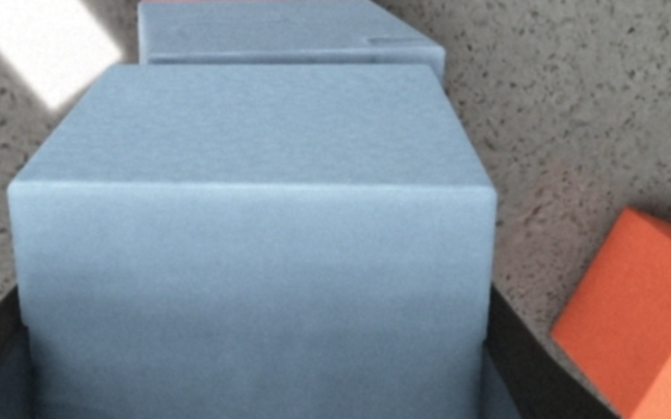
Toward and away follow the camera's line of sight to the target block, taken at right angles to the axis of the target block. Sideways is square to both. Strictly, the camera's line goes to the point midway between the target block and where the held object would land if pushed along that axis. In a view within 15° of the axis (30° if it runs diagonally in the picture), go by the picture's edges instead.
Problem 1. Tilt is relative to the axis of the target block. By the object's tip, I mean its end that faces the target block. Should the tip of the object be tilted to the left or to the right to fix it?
The tip should be tilted to the left.
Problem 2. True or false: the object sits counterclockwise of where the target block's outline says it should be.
True.
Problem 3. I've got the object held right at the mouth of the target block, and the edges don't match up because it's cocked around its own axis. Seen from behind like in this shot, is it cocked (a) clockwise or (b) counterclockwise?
b
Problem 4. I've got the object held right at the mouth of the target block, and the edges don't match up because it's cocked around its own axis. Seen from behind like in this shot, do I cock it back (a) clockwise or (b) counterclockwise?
a
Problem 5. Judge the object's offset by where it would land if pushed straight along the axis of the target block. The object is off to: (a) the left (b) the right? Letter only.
a
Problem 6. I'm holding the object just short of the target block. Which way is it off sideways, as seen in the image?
Left.
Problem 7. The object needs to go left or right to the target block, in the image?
Right
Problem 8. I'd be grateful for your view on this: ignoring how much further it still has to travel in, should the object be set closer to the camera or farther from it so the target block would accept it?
farther
